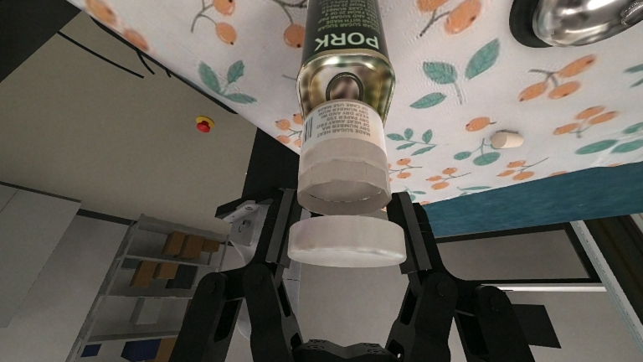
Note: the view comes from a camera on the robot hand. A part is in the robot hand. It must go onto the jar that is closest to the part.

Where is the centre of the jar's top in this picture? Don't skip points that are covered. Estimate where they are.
(343, 201)

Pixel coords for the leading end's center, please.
(345, 233)

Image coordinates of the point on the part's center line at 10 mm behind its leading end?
(345, 254)

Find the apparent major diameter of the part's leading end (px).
114 px

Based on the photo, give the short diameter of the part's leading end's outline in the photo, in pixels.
30 px

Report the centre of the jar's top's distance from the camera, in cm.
11.3 cm

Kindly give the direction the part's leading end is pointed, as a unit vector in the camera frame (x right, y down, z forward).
[0.04, -0.88, 0.47]

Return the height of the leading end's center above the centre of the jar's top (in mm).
15.7 mm

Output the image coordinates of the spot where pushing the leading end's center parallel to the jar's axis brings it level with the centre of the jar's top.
(344, 203)

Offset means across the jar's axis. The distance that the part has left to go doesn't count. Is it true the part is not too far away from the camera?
No

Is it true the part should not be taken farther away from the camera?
Yes
